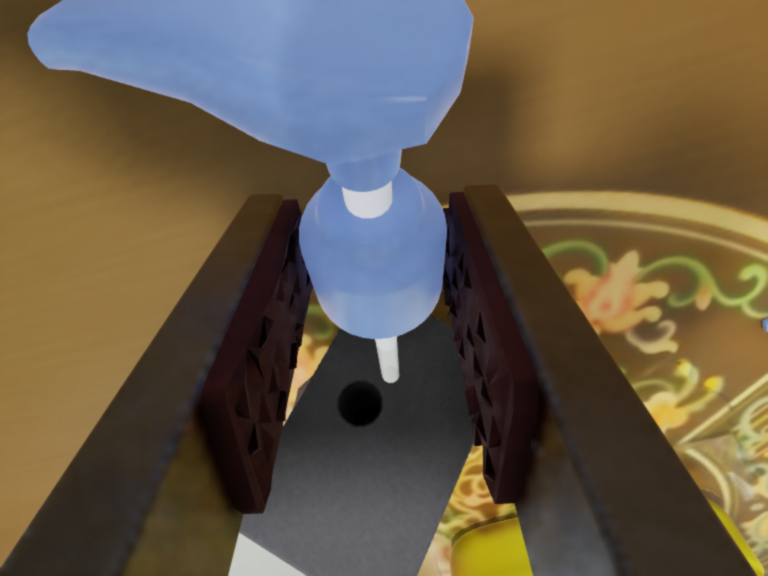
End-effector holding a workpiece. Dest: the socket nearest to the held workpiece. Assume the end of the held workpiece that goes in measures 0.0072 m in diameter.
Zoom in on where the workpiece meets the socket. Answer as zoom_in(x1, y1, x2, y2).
zoom_in(300, 310, 450, 460)
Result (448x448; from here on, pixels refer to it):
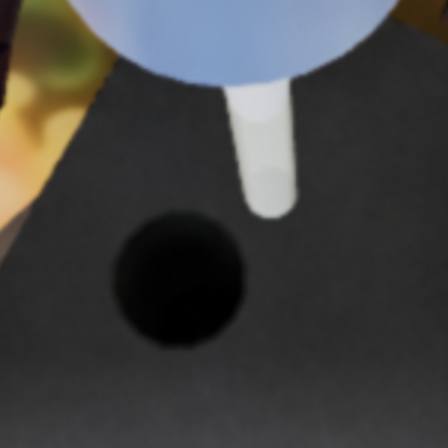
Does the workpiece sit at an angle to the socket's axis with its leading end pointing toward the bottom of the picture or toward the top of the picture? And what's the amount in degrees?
2° down
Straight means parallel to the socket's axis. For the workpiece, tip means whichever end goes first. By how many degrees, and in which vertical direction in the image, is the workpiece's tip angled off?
2° down
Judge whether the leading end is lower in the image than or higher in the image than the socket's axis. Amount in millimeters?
7.0 mm higher
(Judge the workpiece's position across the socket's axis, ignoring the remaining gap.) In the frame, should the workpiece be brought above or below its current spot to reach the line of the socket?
Below
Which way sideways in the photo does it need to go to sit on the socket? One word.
left
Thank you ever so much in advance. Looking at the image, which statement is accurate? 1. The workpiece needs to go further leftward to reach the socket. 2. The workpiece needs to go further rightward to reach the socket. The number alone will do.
1
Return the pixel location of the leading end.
x=270, y=192
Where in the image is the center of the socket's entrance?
x=179, y=278
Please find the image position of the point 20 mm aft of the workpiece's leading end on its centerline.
x=262, y=123
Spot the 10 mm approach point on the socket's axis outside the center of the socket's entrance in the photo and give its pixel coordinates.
x=169, y=257
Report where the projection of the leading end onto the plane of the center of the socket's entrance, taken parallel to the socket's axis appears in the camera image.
x=271, y=201
